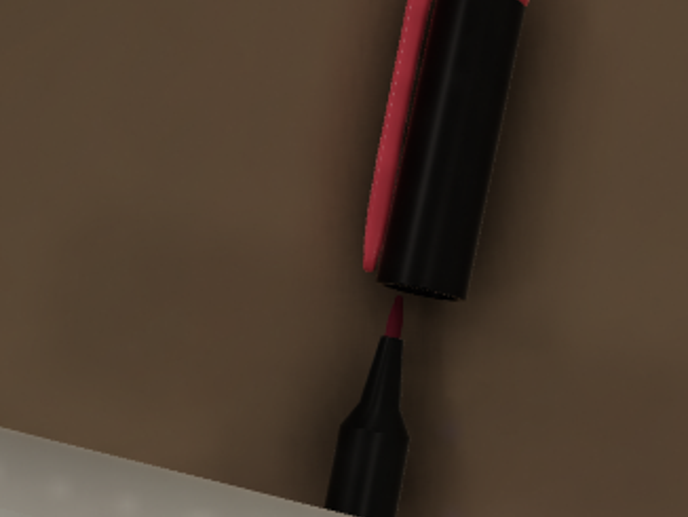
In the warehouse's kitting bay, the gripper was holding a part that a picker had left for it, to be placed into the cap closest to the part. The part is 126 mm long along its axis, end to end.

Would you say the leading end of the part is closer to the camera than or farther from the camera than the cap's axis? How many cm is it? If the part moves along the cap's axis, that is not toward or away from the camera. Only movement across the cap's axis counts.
Can't tell exactly from this view: probably between 0.10 cm closer and 1.10 cm farther. I'd look again from closer, or from another side.
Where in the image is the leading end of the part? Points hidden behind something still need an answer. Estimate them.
[400, 294]
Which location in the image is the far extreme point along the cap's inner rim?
[419, 295]
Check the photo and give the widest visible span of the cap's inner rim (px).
77
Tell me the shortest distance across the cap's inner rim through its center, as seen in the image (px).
7
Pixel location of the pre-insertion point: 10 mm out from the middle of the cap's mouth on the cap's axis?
[402, 379]
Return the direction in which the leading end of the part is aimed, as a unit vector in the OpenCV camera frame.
[0.18, -0.98, -0.05]
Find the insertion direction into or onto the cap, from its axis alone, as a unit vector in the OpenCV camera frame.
[0.20, -0.98, -0.06]
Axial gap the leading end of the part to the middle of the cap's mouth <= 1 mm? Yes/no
Yes
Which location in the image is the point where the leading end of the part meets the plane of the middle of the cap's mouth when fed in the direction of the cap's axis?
[401, 289]
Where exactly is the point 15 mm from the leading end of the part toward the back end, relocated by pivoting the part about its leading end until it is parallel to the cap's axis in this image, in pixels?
[373, 423]
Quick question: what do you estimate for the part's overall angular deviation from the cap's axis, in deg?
1
